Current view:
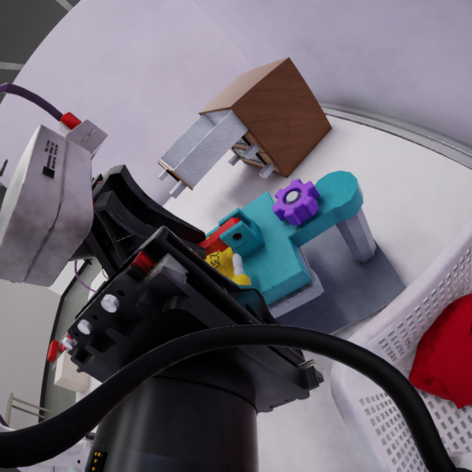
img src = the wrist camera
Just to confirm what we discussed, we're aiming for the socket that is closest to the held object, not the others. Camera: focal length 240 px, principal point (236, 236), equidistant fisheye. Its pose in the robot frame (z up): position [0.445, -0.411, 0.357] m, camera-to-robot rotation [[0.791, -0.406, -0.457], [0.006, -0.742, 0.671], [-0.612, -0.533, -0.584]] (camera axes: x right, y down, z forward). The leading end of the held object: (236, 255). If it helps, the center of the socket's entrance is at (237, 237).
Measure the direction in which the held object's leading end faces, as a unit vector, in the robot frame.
[-0.24, 0.96, -0.12]
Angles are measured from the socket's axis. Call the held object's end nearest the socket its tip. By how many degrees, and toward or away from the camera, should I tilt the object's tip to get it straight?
8.8 degrees, toward the camera.
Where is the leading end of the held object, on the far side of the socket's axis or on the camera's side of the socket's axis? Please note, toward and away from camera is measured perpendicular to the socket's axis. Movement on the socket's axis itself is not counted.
far side
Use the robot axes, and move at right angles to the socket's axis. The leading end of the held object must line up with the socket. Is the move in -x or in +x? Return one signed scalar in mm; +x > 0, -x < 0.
6.1
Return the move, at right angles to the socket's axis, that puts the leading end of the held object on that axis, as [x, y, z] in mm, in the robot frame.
[6.1, 1.0, 1.8]
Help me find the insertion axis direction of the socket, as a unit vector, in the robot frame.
[-0.16, 0.99, 0.01]
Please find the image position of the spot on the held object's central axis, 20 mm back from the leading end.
(238, 269)
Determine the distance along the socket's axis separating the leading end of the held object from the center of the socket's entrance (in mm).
18.9
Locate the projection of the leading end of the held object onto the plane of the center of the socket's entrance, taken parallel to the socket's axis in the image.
(233, 241)
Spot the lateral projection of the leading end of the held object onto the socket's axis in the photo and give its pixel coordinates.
(240, 251)
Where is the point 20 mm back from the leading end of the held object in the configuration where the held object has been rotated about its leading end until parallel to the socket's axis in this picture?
(238, 271)
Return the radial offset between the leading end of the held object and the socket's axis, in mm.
6.4
